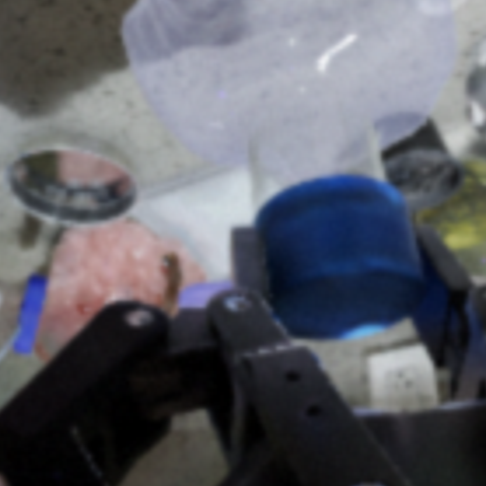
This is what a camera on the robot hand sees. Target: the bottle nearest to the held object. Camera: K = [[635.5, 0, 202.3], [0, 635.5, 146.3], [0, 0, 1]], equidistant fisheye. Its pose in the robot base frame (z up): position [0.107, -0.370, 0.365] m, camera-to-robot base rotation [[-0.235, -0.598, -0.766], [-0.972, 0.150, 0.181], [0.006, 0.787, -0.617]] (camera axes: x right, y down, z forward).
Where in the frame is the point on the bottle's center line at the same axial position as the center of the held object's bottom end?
(321, 212)
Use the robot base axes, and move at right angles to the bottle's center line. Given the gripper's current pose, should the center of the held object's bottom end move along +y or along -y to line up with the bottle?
+y
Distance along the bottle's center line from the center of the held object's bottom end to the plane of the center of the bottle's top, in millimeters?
3 mm
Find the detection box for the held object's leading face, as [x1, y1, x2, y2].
[252, 172, 407, 256]
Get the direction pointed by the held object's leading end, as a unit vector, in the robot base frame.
[0.00, 0.01, -1.00]
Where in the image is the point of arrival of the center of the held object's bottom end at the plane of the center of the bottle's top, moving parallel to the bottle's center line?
(328, 209)
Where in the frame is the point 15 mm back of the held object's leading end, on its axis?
(337, 269)
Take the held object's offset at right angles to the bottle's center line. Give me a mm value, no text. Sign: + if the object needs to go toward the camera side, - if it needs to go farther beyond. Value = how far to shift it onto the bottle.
4
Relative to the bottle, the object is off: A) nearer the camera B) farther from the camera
B
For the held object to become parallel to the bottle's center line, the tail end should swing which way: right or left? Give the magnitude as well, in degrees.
1° left
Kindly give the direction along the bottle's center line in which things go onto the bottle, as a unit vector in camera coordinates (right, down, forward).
[-0.01, -0.79, 0.62]
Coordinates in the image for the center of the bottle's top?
(320, 203)
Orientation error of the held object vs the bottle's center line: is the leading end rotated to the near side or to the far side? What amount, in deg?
0°
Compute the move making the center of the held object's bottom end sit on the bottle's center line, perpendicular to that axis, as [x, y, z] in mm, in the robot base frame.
[3.7, 2.1, 0.0]
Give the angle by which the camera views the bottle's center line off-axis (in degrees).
58
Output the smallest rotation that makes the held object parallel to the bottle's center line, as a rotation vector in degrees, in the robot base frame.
[-1, 0, 0]
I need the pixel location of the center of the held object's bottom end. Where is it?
(330, 219)
